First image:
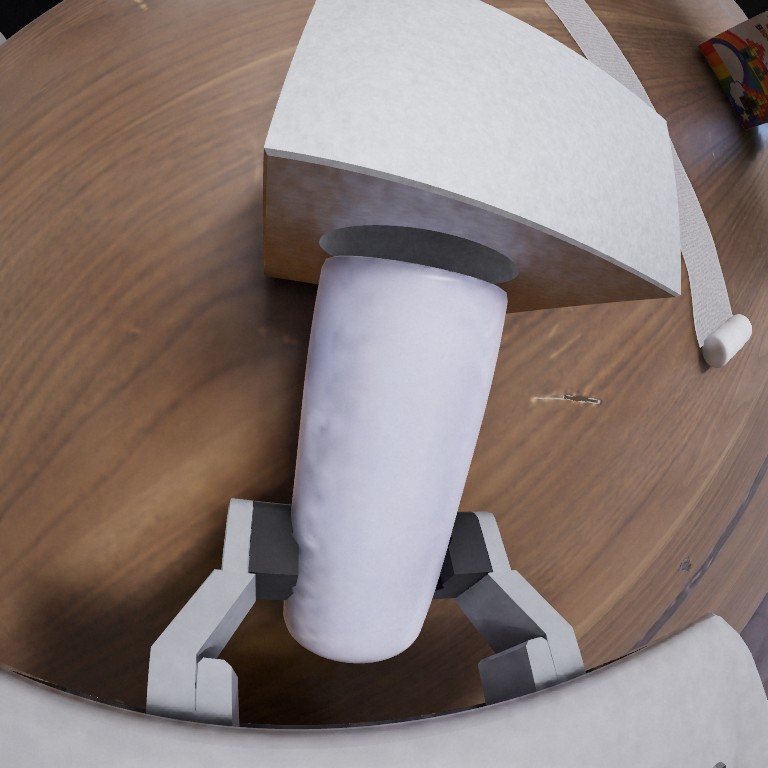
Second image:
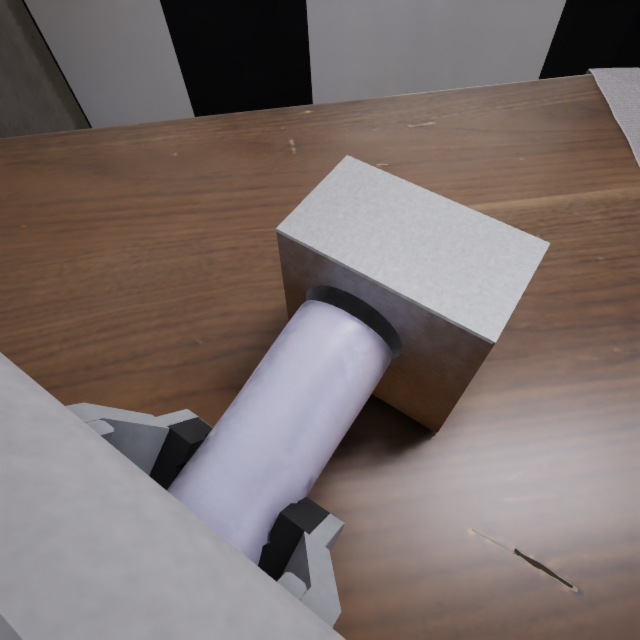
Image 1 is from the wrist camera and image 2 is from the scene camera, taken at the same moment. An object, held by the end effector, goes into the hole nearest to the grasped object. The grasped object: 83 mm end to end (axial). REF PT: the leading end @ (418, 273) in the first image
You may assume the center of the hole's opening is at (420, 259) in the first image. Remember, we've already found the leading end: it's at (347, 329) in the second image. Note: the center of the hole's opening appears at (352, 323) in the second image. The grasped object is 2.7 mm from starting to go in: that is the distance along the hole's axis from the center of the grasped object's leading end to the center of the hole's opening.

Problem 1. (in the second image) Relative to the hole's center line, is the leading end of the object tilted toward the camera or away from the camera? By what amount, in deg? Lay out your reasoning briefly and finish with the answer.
Leading end at (347, 329)
50 mm back along its center line: (259, 461)
If it were straight, that would be at (253, 455)
The difference has a component of 3.3 px away from the camera
At about 0.47 px/mm, that's 3.3 / 0.47 = 7.0 mm
Its rear end leans asin(7.0 / 50) = 8° that way, so its leading end points toward the camera
Final answer: toward, 8°
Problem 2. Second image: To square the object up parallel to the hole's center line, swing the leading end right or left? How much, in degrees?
right, 3°
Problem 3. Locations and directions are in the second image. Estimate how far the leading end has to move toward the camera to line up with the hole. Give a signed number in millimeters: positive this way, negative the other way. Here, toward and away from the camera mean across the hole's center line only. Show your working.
The second image: leading end at (347, 329), hole at (352, 323)
The first image: leading end at (418, 273), hole at (420, 259)
Let g be the gap along the axis, d the offset away from the second image's camera, and s the offset to the right in the second image
s ≈ 0.0 mm
In the second image it looks 2.4 mm out along the axis: 0.89 g + 0.46 d = 2.4
In the first image it looks 0.0 mm across the axis (right is positive): -0.59 d + 0.81 s = 0.0
Solving: g = 2.7 mm, d = 0.0 mm
Final answer: 0.0
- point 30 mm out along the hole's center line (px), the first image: (398, 420)
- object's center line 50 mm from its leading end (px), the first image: (373, 516)
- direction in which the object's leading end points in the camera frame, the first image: [0.17, -0.97, -0.19]
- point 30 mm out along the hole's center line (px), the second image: (299, 393)
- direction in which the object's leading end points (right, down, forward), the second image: [0.55, -0.78, 0.30]
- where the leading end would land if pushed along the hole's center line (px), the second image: (352, 323)
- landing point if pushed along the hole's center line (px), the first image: (420, 259)
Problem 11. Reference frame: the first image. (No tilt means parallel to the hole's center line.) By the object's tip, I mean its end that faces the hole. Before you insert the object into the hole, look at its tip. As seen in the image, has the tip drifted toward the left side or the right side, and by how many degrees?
The right side, 2 degrees
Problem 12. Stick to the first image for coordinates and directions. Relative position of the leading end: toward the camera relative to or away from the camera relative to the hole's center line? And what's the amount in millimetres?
away, 0.1 mm
